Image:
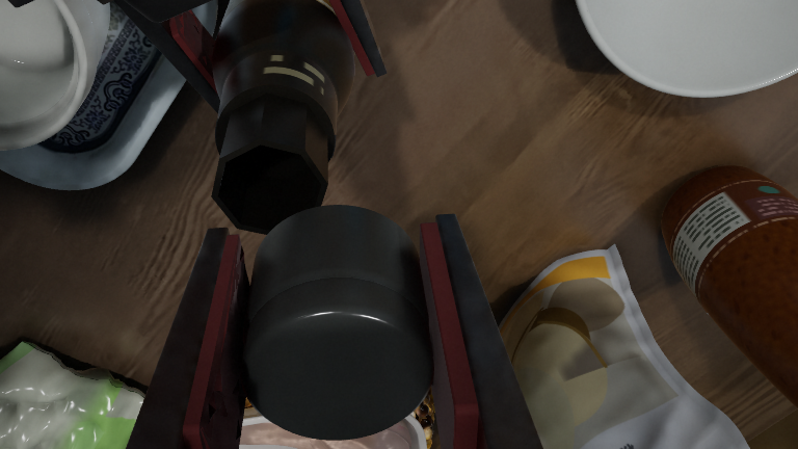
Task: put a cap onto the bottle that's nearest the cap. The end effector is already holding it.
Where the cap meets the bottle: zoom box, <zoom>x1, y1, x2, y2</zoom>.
<zoom>170, 40, 530, 400</zoom>
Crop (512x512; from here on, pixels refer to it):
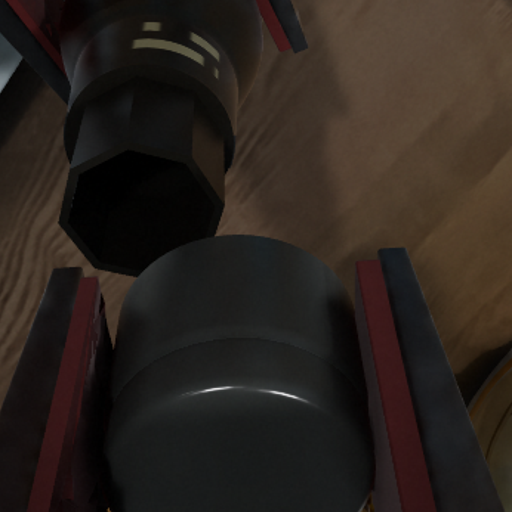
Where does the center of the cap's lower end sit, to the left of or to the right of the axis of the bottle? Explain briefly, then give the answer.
Leading end at (238, 333), bottle at (141, 215)
Gap along the axis ≈ 30.2 mm
Pushed straight on, it lands at (235, 213)
Its miss has a component of 93.5 px to the right
Scale that way ≈ 6.45 px/mm
Offset = 93.5 / 6.45 = 14.5 mm
Answer: Right
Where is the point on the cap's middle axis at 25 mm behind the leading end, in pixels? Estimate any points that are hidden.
(239, 475)
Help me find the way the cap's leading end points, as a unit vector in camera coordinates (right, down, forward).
[-0.08, -0.57, 0.82]
